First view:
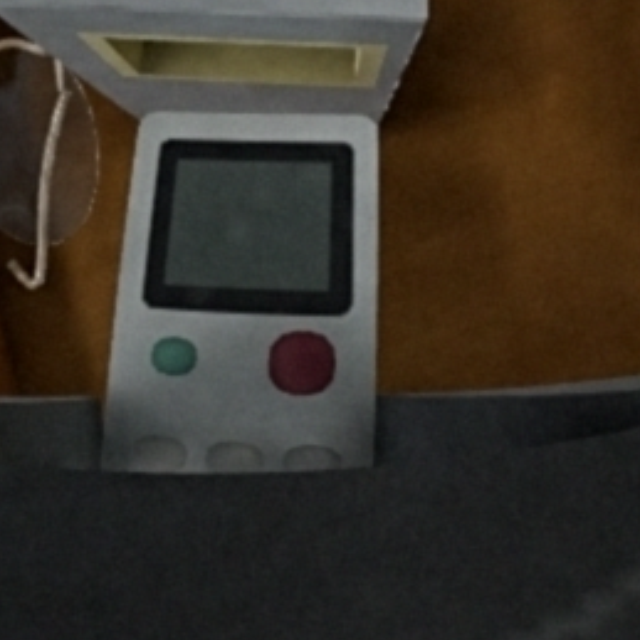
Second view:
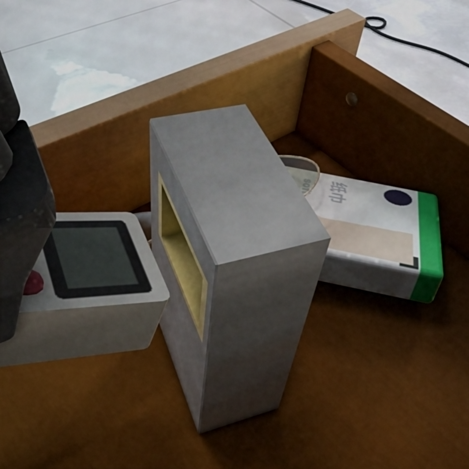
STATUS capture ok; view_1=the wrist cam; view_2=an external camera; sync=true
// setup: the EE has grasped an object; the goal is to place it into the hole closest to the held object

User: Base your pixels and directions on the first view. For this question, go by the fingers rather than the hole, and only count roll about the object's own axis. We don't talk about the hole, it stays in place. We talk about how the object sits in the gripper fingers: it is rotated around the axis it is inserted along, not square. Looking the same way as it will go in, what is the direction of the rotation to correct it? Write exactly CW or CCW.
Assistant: CW
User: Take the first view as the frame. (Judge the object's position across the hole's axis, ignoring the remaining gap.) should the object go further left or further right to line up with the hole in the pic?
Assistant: further left
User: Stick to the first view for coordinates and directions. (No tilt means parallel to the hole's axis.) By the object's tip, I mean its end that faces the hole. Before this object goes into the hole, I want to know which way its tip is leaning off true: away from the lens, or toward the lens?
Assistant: Away from the lens
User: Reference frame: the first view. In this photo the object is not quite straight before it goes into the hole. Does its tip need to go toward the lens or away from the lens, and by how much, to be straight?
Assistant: Toward the lens, 17°
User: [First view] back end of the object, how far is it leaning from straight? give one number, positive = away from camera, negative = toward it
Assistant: -17°
